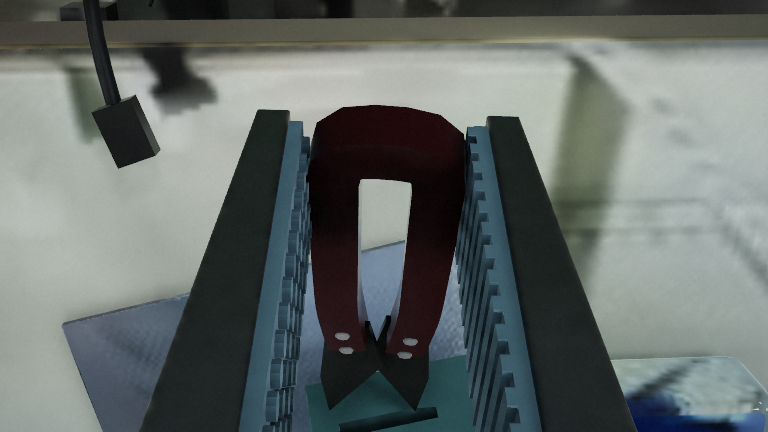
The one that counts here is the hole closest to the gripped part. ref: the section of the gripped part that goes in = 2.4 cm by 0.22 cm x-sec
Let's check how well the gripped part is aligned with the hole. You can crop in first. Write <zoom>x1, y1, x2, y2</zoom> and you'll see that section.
<zoom>230, 172, 490, 432</zoom>
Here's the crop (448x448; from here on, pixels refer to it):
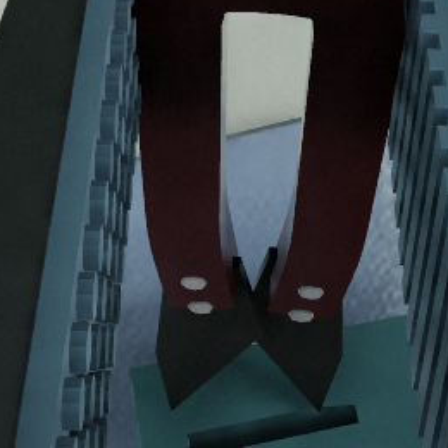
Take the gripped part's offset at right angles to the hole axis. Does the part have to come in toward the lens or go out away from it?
in
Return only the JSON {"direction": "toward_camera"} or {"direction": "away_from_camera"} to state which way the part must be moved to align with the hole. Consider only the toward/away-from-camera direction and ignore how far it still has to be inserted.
{"direction": "toward_camera"}
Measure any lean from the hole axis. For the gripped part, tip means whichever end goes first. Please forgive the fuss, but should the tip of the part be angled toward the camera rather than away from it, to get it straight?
Yes
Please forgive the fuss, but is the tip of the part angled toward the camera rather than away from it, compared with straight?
No
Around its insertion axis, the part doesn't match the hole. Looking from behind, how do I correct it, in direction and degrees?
Counter-clockwise by 10°
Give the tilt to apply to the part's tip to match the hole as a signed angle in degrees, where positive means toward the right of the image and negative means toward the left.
+4°
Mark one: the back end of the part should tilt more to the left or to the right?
left
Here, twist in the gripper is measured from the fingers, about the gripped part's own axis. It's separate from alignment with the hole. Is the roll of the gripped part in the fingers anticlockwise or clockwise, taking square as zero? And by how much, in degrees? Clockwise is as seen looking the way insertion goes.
Anticlockwise, 1°
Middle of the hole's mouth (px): [273, 428]
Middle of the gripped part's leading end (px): [245, 407]
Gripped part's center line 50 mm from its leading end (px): [254, 256]
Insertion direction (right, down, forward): [0.04, 0.59, 0.80]
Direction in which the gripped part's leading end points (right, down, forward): [-0.03, 0.56, 0.83]
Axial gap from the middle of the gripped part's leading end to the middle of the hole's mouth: 2 mm
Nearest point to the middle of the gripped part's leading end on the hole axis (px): [272, 422]
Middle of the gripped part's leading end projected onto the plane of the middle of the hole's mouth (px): [246, 413]
